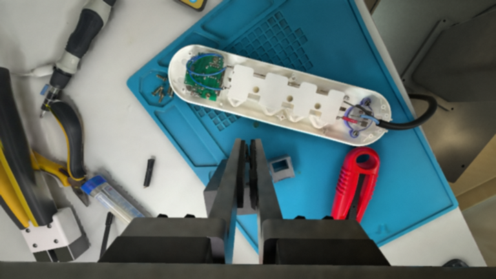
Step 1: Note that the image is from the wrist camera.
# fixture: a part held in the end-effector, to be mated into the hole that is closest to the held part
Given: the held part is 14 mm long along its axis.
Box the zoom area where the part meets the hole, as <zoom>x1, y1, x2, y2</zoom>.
<zoom>190, 120, 290, 220</zoom>
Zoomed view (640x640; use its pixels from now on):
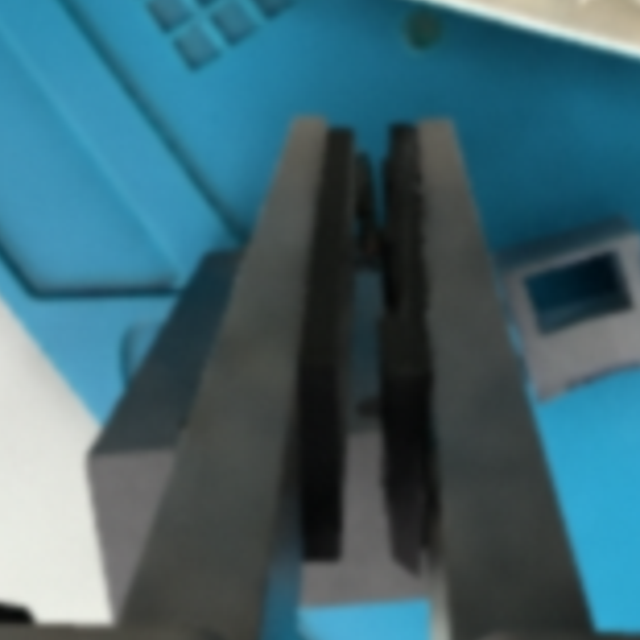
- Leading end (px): [373, 270]
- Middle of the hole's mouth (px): [384, 406]
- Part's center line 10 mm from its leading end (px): [363, 187]
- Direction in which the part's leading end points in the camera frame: [0.11, 0.98, 0.19]
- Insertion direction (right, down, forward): [0.11, 0.98, 0.19]
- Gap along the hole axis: 15.8 mm
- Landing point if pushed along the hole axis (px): [387, 398]

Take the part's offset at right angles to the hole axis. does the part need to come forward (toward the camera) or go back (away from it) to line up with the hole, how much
forward, 1.9 mm
